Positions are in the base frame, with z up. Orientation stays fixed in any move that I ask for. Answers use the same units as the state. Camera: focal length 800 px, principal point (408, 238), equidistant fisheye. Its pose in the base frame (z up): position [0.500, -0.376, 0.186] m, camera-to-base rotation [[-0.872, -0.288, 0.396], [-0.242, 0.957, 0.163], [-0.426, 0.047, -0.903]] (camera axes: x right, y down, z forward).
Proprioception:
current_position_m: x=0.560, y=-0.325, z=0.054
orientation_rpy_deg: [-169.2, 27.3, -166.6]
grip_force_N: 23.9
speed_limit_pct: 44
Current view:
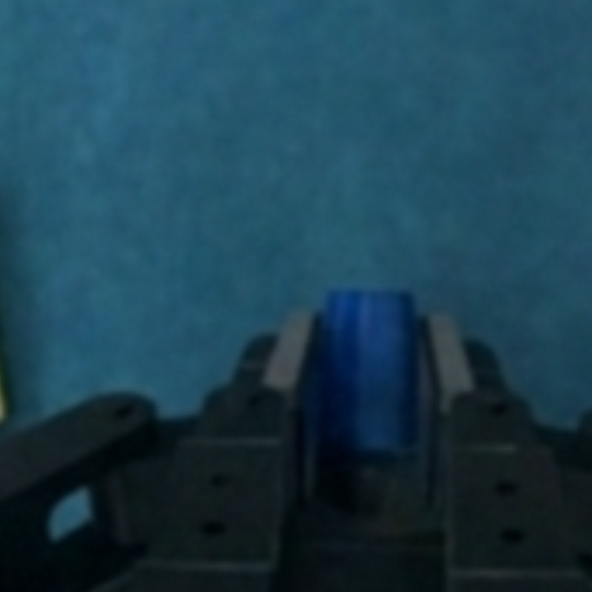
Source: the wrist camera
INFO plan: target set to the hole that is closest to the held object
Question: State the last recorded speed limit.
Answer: 44%
